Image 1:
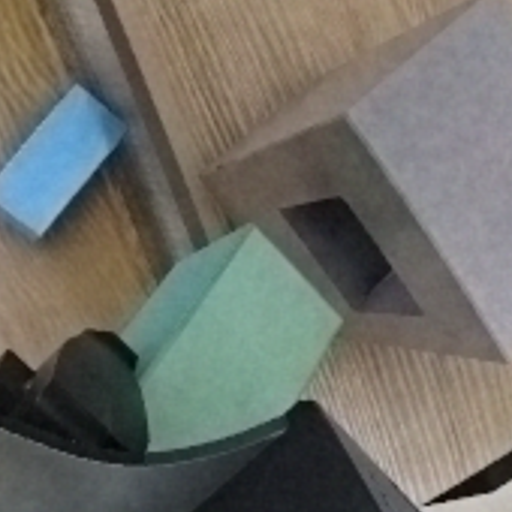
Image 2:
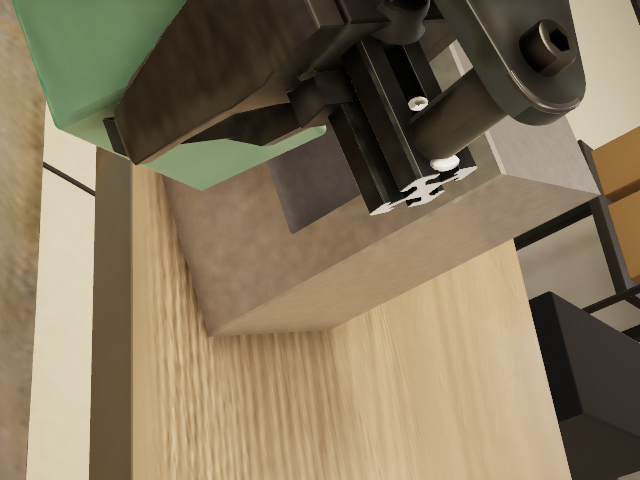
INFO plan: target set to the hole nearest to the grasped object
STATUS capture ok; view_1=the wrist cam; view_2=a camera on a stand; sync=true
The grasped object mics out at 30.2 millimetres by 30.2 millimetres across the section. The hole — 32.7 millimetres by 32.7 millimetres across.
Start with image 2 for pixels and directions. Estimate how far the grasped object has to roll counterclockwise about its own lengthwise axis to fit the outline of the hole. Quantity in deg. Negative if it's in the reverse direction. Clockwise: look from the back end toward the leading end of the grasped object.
0
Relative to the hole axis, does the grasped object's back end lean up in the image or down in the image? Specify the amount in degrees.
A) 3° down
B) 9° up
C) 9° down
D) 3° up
B
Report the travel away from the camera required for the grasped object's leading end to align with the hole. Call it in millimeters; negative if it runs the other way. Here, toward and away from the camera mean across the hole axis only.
-7.8
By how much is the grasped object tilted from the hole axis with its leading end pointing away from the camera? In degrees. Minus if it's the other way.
22
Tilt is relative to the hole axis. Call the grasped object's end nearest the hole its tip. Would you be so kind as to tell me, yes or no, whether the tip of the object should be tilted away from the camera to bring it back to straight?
No
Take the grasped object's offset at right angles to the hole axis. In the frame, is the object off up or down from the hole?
up
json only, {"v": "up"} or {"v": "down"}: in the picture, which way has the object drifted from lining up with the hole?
{"v": "up"}
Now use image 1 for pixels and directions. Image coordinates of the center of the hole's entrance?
[348, 259]
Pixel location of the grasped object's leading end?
[258, 288]
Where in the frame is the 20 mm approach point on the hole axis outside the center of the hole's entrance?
[288, 316]
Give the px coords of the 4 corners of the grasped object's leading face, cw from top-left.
[177, 261], [254, 218], [347, 319], [262, 347]
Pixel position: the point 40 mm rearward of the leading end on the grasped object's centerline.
[167, 426]
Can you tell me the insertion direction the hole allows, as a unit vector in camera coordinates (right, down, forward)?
[0.74, -0.67, 0.12]
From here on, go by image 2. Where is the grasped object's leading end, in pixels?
[239, 99]
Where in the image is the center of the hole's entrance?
[321, 138]
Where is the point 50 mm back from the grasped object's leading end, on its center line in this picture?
[139, 22]
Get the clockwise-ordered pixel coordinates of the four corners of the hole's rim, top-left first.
[249, 110], [352, 37], [403, 169], [291, 235]
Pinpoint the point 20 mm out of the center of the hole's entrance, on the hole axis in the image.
[263, 126]
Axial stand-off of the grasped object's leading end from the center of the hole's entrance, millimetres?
20.3 mm
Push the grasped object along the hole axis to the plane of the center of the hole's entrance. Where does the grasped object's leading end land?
[299, 113]
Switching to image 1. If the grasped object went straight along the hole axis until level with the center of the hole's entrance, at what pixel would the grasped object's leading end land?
[321, 231]
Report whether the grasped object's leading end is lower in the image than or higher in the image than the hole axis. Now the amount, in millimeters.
Higher, 8.9 mm
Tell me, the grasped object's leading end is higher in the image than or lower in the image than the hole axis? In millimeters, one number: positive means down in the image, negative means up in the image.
-8.9
